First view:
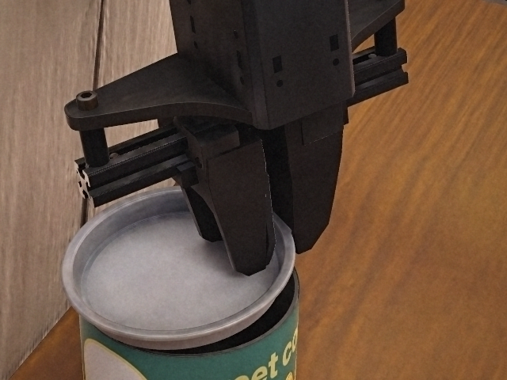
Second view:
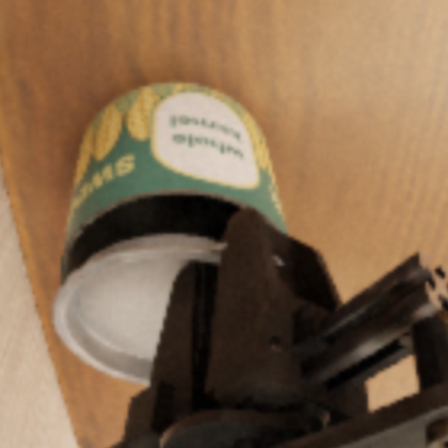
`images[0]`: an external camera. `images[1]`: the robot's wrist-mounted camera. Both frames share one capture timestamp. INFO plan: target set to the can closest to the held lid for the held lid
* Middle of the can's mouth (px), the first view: [188, 284]
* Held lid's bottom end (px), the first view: [180, 278]
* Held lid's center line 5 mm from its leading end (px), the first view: [178, 265]
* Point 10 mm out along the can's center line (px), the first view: [188, 258]
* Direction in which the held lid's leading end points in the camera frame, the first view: [0.08, 0.79, 0.61]
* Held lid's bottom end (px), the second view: [177, 305]
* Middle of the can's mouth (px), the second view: [177, 279]
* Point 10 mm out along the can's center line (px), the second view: [178, 307]
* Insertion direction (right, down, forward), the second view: [-0.03, -0.60, 0.80]
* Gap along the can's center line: 5.6 mm
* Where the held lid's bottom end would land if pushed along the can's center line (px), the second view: [177, 290]
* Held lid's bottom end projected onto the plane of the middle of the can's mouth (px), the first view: [181, 293]

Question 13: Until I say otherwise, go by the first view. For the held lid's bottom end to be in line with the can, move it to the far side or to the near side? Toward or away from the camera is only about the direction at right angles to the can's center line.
Far side

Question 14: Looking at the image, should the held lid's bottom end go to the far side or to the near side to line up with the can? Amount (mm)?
Far side, 4.0 mm

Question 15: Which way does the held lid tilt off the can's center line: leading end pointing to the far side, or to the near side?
Far side

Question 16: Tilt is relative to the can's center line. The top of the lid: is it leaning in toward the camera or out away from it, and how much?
In toward the camera, 1.9 degrees

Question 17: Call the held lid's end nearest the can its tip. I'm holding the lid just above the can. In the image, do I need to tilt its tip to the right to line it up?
No

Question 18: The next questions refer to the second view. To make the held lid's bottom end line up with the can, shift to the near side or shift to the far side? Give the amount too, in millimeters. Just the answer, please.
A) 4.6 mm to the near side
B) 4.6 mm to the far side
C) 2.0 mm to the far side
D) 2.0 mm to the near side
A

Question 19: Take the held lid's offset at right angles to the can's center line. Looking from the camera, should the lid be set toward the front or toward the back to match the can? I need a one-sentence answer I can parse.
It should be set toward the front.
